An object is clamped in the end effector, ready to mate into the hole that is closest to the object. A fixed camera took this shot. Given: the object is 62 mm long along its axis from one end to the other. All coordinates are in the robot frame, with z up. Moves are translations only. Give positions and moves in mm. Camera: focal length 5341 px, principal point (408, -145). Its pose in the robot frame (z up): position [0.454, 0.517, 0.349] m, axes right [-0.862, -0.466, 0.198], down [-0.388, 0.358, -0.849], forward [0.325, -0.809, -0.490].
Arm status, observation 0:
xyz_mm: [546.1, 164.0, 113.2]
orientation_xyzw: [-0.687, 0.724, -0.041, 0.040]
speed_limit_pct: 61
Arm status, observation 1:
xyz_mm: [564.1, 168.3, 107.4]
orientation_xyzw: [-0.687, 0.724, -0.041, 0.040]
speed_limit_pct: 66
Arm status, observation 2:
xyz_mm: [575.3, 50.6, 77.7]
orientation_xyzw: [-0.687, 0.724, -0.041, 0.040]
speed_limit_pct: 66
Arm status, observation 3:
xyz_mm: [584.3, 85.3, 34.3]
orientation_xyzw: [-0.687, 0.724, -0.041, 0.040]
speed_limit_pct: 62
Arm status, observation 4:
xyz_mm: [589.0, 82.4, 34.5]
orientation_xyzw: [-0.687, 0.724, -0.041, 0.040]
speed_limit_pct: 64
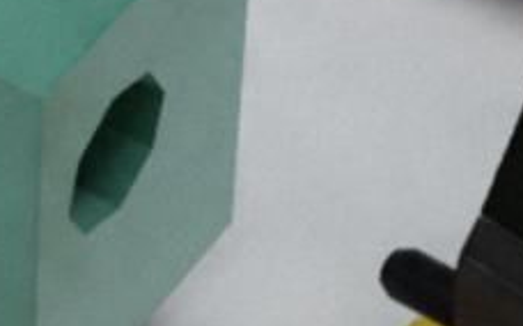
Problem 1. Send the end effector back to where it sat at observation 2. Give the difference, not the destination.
[-13.7, -31.8, 43.2]

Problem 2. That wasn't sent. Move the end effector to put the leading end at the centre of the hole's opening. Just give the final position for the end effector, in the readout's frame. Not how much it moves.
[621.1, 84.8, 34.0]

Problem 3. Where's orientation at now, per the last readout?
[-0.687, 0.724, -0.041, 0.040]
